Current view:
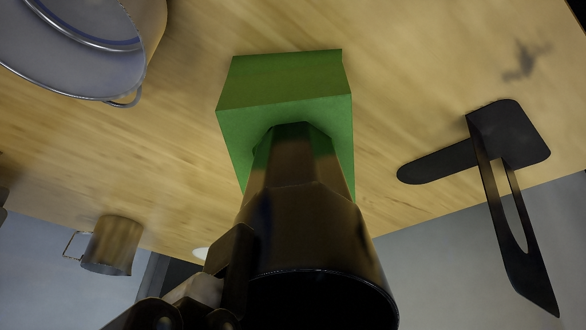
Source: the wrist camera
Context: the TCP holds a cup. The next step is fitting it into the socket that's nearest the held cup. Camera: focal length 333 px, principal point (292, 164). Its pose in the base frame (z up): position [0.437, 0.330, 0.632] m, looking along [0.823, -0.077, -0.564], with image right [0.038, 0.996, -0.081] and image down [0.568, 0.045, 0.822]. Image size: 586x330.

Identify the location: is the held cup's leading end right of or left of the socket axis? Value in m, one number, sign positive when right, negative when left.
+0.0006
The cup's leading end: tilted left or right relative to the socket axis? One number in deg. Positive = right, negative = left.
-0.7
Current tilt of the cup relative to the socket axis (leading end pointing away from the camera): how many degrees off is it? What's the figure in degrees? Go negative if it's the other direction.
+4.8
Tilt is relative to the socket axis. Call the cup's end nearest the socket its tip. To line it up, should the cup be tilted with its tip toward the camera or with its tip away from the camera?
Tilt it 4.8° with its tip toward the camera.
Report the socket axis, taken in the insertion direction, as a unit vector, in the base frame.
[0.28, -0.09, -0.96]
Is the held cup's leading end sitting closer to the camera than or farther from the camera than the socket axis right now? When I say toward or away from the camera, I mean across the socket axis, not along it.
Closer
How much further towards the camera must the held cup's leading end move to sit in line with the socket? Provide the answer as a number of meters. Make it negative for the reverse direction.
-0.0061
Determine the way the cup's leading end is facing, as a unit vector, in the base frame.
[0.35, -0.10, -0.93]
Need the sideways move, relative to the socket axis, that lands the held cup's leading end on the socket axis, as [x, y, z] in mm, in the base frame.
[5.9, -0.6, 1.7]
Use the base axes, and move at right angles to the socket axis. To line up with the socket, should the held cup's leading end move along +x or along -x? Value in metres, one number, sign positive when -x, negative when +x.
-0.0059
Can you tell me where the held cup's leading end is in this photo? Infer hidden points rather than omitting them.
(295, 154)
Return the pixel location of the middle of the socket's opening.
(294, 158)
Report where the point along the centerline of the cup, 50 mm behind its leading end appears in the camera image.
(297, 200)
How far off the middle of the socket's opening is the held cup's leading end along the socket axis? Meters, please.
0.0033 m
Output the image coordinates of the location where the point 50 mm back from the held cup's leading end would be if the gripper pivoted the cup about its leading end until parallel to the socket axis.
(296, 205)
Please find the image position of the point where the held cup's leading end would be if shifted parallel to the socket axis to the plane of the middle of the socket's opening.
(295, 151)
